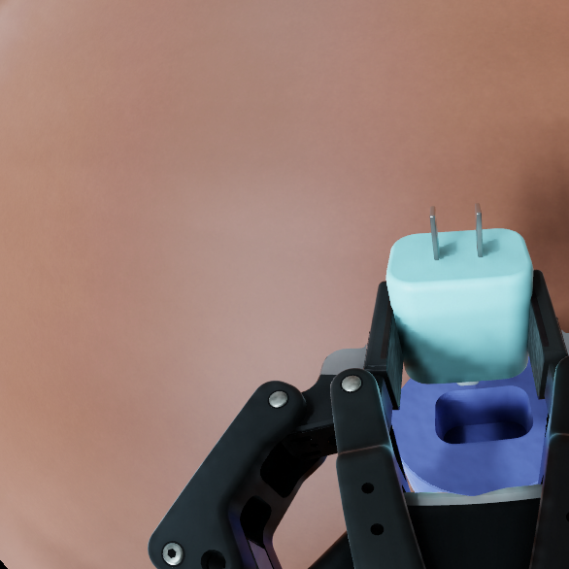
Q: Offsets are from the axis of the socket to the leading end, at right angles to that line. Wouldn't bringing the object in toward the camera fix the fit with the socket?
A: No

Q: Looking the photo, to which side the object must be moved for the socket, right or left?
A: Right

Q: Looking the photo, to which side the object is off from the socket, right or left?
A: Left
